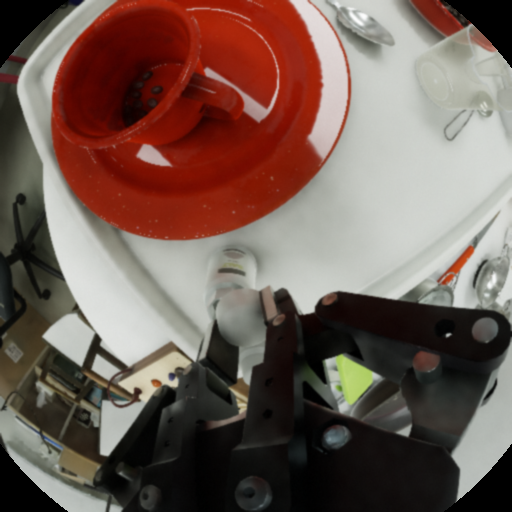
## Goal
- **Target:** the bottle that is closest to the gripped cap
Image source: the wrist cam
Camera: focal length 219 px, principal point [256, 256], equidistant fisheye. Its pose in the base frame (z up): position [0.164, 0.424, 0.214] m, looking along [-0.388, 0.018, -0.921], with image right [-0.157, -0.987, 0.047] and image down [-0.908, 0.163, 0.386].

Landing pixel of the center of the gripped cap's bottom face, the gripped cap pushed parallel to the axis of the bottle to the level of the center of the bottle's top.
[243, 301]
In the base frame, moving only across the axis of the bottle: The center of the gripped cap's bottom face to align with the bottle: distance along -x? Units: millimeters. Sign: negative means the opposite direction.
7.0
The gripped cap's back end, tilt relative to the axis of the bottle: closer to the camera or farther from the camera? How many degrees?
1 degree closer
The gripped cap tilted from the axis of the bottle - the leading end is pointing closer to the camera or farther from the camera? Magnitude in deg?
1 degree farther
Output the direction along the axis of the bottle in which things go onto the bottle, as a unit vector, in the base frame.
[0.00, 0.00, -1.00]
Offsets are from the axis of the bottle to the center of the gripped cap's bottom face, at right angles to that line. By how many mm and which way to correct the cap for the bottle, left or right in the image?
10.1 mm left
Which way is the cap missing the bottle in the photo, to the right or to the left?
It's missing it to the right.
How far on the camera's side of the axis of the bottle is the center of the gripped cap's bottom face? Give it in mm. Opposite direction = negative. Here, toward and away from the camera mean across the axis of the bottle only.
9.8
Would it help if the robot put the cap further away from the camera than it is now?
Yes
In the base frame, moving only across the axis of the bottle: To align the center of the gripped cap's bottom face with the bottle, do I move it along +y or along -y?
+y
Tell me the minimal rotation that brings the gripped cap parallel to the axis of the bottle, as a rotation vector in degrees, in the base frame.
[-6, 1, 0]
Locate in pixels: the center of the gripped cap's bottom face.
[243, 312]
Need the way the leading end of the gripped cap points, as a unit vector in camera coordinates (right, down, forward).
[-0.15, -0.38, 0.91]
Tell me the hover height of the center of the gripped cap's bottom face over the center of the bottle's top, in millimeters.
10.9
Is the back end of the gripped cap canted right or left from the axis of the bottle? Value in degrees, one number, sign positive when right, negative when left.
6
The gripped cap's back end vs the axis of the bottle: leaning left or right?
Right
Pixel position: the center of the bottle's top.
[227, 313]
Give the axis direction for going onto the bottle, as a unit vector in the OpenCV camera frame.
[-0.05, -0.39, 0.92]
